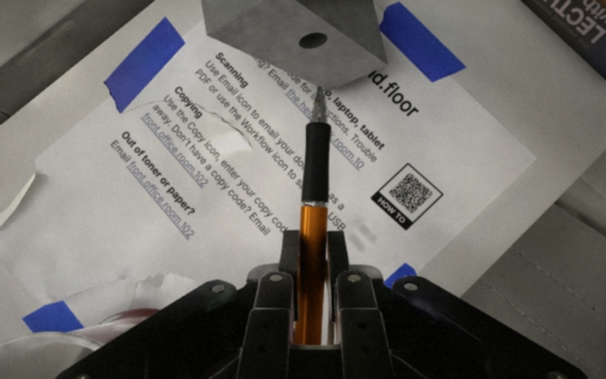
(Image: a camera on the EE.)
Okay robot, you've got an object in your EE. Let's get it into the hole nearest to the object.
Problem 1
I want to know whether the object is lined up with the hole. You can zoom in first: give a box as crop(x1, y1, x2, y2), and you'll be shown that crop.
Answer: crop(170, 0, 430, 260)
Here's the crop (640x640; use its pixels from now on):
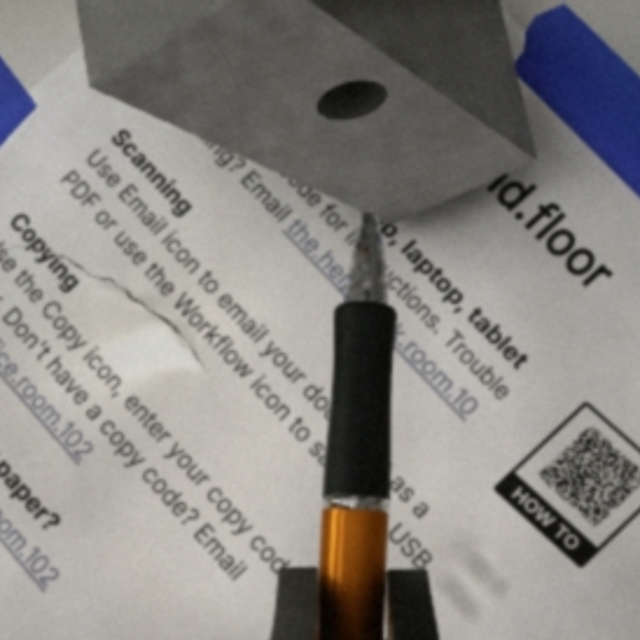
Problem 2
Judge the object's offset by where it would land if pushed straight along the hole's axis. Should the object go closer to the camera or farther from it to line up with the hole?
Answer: Farther
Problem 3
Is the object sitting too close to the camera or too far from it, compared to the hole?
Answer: Too close
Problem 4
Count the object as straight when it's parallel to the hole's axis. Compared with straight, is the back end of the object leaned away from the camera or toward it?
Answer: Away from the camera
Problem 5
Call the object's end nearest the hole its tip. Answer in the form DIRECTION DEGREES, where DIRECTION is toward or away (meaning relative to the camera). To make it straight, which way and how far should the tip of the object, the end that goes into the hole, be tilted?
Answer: away 2.6
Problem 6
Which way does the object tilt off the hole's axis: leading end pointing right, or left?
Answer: Right
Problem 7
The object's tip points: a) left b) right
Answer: b
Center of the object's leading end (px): (370, 214)
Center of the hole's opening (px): (351, 100)
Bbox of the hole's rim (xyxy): [316, 80, 387, 120]
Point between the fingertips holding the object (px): (355, 621)
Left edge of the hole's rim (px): (316, 109)
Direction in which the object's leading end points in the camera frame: [0.05, -0.99, 0.12]
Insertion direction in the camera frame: [-0.18, -0.96, 0.19]
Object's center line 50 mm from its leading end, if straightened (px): (424, 473)
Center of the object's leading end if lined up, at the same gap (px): (379, 231)
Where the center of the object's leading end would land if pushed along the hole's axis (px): (342, 79)
